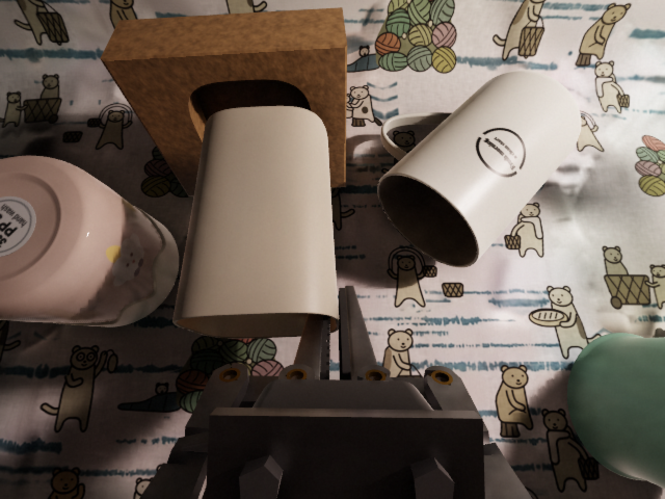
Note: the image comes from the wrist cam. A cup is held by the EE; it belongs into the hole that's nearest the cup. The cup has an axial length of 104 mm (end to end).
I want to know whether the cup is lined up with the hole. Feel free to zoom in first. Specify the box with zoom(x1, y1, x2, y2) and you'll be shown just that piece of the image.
zoom(100, 0, 490, 390)
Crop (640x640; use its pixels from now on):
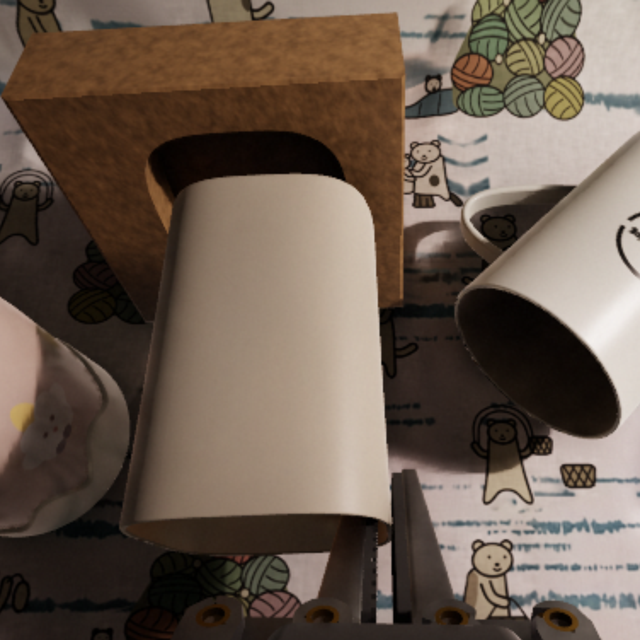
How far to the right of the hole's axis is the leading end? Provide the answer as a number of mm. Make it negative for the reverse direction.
9
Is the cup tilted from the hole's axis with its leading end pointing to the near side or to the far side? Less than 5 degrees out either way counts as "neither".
near side
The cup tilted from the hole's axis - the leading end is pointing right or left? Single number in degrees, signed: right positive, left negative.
-1
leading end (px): (281, 242)
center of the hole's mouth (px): (257, 219)
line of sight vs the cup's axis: 51 degrees
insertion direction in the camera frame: [-0.05, -0.87, 0.49]
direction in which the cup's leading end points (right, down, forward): [-0.04, -0.93, 0.37]
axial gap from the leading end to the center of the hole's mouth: 11 mm
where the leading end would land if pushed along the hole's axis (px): (283, 220)
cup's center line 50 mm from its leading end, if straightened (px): (275, 357)
